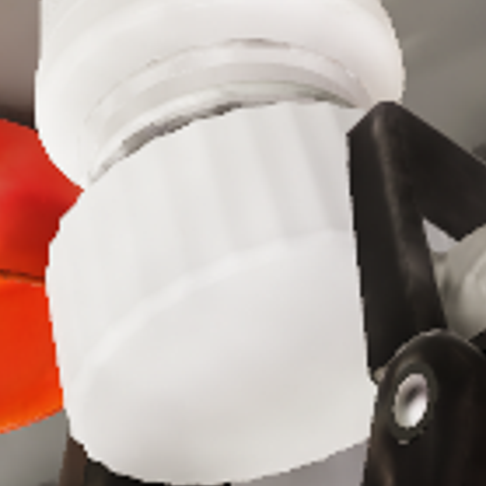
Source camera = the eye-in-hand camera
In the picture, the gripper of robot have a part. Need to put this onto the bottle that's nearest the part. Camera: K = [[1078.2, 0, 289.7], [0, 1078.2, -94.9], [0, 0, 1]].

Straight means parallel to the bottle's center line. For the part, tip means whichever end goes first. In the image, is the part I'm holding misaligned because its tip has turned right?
No
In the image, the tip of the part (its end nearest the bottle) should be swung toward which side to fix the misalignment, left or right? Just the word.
right
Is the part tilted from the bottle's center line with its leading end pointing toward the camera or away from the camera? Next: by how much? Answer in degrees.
Away, 4.8°
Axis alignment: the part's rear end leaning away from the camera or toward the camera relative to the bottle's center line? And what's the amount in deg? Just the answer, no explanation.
Toward, 4.8°
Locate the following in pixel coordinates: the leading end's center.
[246, 239]
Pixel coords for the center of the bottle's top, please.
[236, 198]
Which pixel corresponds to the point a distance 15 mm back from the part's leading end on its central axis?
[276, 342]
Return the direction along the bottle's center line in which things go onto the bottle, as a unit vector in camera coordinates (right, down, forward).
[-0.16, -0.68, 0.72]
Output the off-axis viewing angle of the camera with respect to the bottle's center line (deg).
58.5°
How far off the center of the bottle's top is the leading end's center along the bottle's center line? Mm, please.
6.0 mm
